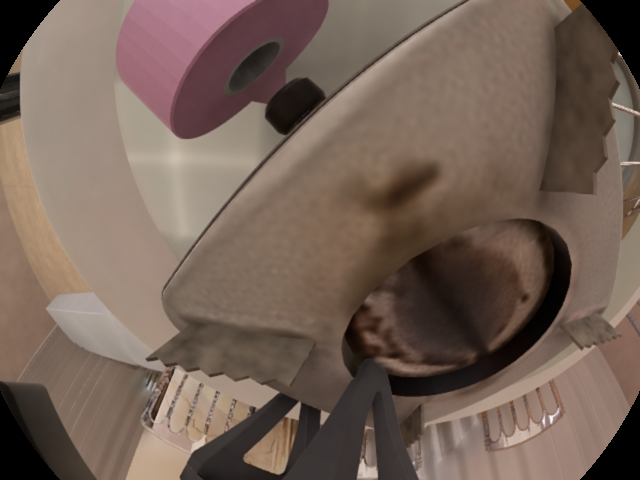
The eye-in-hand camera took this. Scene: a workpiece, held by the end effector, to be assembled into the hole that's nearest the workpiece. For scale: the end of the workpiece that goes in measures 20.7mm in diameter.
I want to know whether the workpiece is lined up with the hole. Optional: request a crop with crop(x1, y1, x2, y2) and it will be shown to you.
crop(170, 0, 410, 240)
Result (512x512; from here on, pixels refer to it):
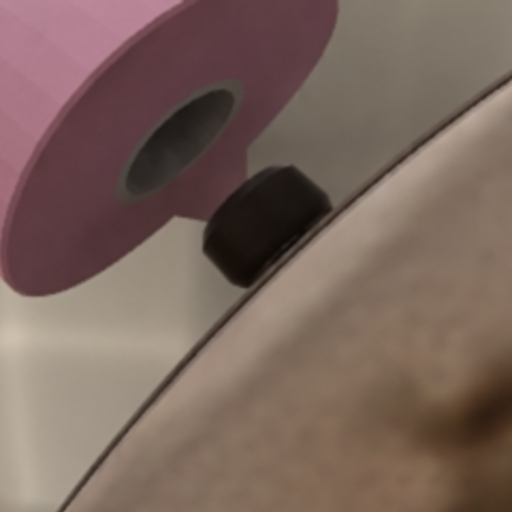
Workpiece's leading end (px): (240, 200)
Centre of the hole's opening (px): (180, 142)
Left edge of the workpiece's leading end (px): (197, 243)
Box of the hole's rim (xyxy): [125, 89, 234, 195]
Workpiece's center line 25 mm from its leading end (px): (350, 310)
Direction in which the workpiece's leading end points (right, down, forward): [-0.69, -0.65, -0.32]
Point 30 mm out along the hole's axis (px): (315, 270)
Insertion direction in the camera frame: [-0.68, -0.65, -0.33]
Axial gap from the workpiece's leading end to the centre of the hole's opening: 13.5 mm
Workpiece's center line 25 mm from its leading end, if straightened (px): (349, 310)
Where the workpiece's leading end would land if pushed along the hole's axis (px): (181, 147)
